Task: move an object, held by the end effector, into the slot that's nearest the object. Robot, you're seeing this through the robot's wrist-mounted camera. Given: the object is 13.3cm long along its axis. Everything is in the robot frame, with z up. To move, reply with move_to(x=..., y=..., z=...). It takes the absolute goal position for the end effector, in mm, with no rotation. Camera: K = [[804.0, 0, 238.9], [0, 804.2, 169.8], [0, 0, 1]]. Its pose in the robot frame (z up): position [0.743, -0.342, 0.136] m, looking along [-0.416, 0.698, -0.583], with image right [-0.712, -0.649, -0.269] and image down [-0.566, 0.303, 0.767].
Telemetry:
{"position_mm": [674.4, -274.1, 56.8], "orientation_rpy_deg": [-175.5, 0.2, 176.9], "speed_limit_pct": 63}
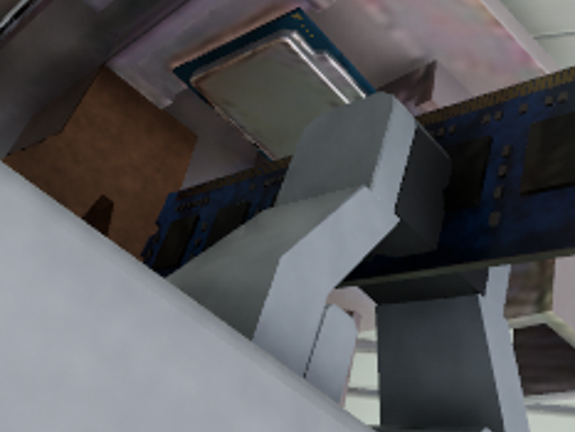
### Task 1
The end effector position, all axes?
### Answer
[674.4, -274.1, 56.8]

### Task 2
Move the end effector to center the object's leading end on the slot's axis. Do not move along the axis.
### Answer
move_to(x=679.2, y=-274.1, z=56.5)

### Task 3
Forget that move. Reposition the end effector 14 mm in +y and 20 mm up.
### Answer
move_to(x=674.4, y=-260.1, z=76.8)
